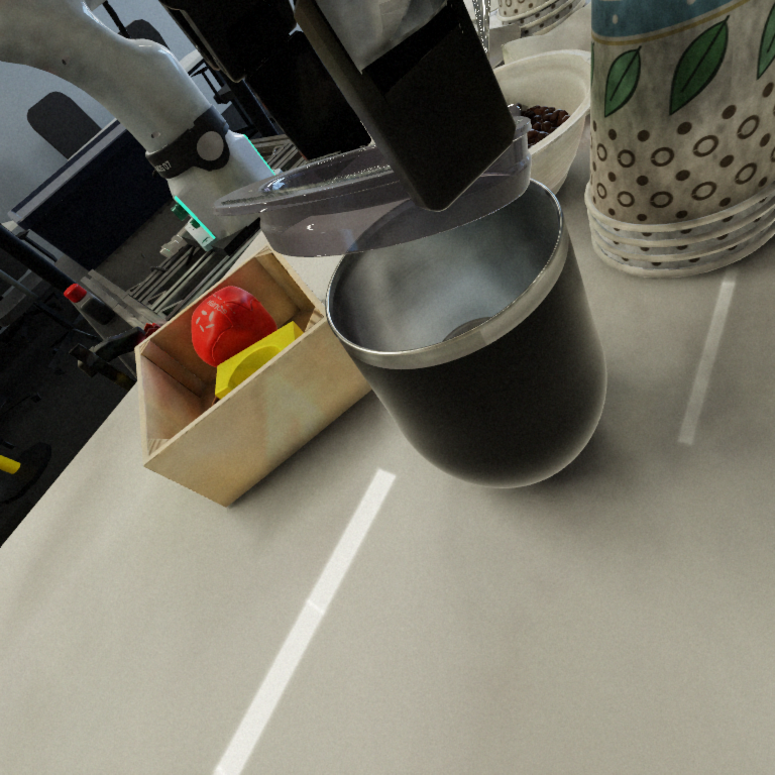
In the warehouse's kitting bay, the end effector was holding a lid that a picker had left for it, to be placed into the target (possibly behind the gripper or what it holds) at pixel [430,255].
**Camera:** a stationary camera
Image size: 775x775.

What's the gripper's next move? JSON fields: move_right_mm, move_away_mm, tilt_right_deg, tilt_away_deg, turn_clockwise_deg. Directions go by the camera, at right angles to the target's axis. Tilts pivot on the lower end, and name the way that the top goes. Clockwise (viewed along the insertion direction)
{"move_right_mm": 4.0, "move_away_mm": 0.5, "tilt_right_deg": -16, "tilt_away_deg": -15, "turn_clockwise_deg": 0}

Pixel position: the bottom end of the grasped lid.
[393, 210]

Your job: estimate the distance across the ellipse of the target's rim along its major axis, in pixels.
250 px

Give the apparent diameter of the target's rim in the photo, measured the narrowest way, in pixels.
141 px

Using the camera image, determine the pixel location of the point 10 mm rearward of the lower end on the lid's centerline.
[385, 173]

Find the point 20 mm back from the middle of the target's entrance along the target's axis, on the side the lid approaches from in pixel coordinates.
[404, 201]

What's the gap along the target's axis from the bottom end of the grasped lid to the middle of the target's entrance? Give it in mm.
19.4 mm

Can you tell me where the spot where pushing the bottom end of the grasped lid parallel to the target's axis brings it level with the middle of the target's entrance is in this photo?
[420, 262]
